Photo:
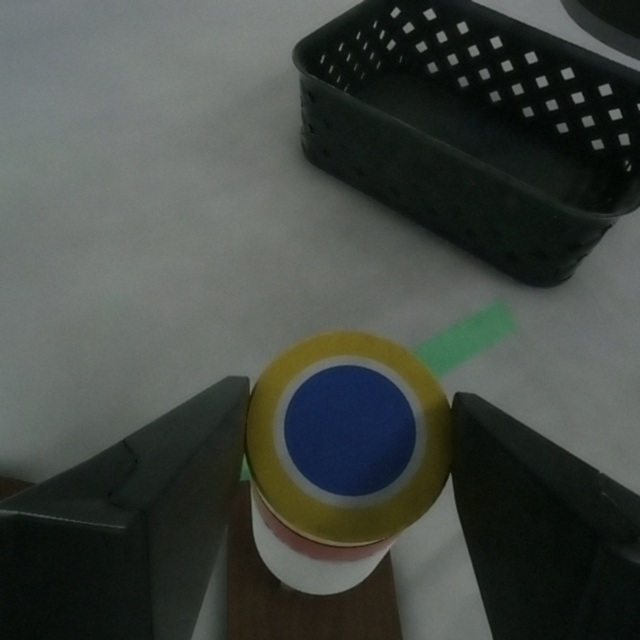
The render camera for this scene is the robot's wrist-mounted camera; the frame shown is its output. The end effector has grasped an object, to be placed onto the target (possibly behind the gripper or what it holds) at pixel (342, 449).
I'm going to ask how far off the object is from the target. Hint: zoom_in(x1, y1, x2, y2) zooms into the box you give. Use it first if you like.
zoom_in(220, 340, 520, 640)
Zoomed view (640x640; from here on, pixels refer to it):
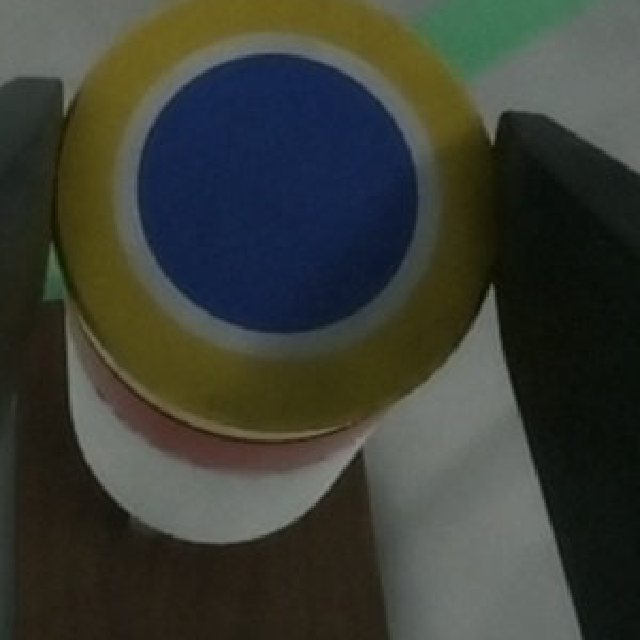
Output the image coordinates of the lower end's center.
(265, 218)
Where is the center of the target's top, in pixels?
(261, 233)
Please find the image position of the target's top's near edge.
(201, 432)
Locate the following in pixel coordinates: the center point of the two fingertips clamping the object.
(275, 153)
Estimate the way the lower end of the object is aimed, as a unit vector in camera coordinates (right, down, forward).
[-0.05, 0.42, 0.91]
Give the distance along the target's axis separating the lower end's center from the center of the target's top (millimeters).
5.0 mm
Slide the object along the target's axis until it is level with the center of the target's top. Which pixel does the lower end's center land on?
(259, 237)
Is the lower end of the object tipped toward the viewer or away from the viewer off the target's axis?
Away
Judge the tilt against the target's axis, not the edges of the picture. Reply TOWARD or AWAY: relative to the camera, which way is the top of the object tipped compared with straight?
TOWARD
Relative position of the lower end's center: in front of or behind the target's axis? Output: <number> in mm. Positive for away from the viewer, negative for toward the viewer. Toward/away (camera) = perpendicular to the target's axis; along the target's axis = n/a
-0.5
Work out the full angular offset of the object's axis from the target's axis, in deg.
11 degrees
